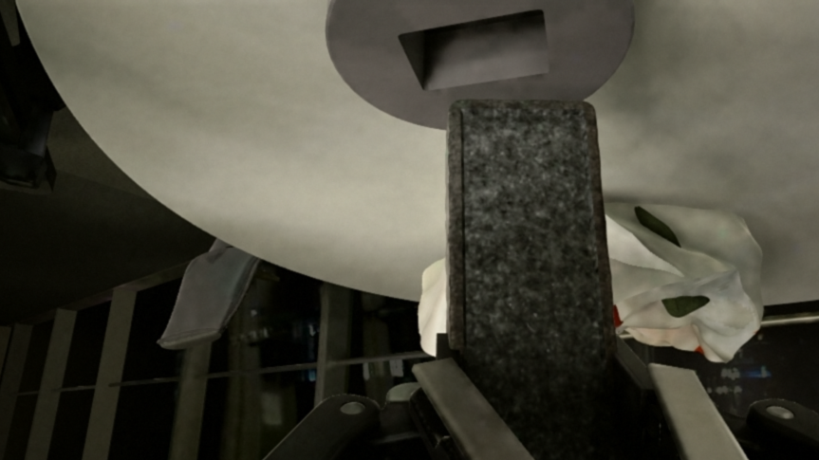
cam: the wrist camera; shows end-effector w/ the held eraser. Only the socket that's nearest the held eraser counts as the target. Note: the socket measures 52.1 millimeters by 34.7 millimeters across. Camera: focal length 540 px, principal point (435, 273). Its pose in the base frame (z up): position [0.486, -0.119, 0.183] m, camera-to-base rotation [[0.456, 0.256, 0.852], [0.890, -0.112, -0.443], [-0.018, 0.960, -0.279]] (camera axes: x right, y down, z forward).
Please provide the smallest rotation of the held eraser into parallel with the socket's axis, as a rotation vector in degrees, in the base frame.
[1, 0, 0]

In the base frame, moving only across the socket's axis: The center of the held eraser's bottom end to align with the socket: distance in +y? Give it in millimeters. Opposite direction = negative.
-13

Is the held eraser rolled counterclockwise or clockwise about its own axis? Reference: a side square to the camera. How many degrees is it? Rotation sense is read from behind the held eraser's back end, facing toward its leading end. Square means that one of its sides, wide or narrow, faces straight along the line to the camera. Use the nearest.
clockwise, 10°

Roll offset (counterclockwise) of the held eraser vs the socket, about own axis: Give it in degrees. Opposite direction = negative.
-16

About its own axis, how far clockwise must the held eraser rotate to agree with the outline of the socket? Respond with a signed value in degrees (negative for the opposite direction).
-16

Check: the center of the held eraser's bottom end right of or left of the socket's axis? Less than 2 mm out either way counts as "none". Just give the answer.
right

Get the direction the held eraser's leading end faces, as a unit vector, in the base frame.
[-0.01, -0.02, -1.00]

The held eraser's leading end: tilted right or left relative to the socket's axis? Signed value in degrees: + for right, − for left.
-1

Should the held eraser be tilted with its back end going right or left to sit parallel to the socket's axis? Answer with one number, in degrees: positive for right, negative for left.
-1

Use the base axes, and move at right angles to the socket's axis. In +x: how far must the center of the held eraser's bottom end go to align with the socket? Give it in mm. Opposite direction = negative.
-4
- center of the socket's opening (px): (476, 54)
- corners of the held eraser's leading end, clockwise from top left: (452, 96), (591, 97), (567, 146), (448, 145)
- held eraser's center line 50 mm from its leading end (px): (520, 256)
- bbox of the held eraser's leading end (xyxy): [448, 96, 591, 146]
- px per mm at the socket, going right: 2.7
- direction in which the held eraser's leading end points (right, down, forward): [0.00, -0.96, 0.28]
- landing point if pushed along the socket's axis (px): (512, 51)
